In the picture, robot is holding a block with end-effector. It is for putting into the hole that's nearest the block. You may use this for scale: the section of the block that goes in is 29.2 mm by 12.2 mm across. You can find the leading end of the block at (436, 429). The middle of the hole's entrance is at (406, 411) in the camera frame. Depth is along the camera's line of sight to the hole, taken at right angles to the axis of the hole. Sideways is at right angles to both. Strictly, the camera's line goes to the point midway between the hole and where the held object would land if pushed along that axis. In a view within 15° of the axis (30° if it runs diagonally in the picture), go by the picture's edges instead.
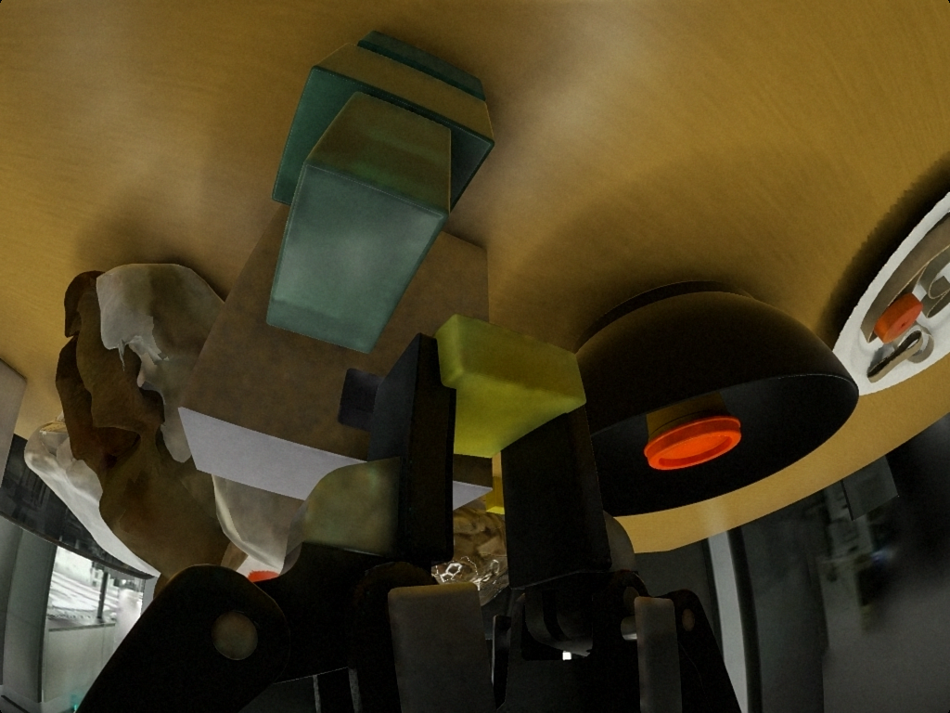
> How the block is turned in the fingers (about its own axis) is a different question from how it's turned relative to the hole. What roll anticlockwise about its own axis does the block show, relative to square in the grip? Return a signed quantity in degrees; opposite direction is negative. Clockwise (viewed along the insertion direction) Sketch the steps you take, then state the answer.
Across its leading end, its midline runs from (435, 406) to (438, 453)
Square in the fingers, that would run from (438, 407) to (435, 453)
So it's rolled about 7° anticlockwise
Answer: +7
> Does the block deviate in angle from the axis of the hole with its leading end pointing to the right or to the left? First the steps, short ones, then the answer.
Leading end at (436, 429)
30 mm back along its center line: (517, 366)
If it were straight, that would be at (508, 362)
The difference has a component of 9.2 px to the right
At about 5.62 px/mm, that's 9.2 / 5.62 = 1.6 mm
Its rear end leans asin(1.6 / 30) = 3° that way, so its leading end points to the left
Answer: left
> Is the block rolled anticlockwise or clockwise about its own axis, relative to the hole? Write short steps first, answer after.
Across its leading end, its midline runs from (435, 406) to (438, 453)
Matched to the hole, that would run from (438, 407) to (435, 453)
So it's rolled about 7° anticlockwise
Answer: anticlockwise
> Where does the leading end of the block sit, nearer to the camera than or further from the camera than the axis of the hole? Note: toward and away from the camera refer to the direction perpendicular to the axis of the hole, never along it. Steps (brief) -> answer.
Leading end at (436, 429), hole at (406, 411)
Gap along the axis ≈ 4.8 mm
Pushed straight in, it lands at (428, 437)
Its miss has a component of 3.6 px nearer to the camera
Scale that way ≈ 3.45 px/mm
Offset = 3.6 / 3.45 = 1.0 mm
Answer: nearer
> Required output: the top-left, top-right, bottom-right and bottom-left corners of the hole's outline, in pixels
(348, 365), (466, 401), (465, 455), (335, 422)
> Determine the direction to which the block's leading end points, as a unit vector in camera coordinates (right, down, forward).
[-0.54, 0.50, 0.67]
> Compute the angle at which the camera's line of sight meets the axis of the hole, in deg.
34
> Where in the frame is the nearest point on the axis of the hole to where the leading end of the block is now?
(414, 402)
